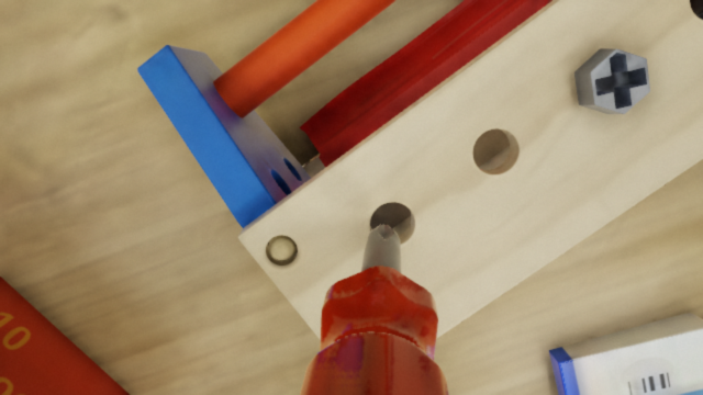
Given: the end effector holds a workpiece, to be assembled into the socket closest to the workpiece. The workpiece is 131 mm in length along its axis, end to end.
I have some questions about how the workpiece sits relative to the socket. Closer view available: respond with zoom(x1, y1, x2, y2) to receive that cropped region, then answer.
zoom(340, 170, 460, 290)
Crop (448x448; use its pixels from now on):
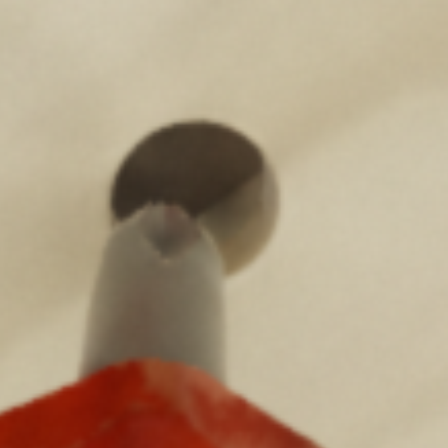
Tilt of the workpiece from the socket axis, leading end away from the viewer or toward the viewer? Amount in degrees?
Toward, 3 degrees
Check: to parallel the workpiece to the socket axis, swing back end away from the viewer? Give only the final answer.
No
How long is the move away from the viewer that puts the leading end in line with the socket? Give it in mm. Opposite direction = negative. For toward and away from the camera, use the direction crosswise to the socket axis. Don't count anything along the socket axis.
2
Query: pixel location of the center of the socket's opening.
(195, 203)
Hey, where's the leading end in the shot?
(161, 224)
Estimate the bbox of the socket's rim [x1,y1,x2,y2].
[111, 122, 278, 283]
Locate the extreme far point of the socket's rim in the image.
(221, 279)
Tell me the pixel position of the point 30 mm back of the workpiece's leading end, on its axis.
(153, 381)
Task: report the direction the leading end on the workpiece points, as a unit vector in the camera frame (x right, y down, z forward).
[0.08, -0.30, 0.95]
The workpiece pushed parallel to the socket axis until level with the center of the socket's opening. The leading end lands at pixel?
(153, 196)
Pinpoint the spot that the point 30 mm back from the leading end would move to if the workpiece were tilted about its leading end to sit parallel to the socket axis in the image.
(199, 344)
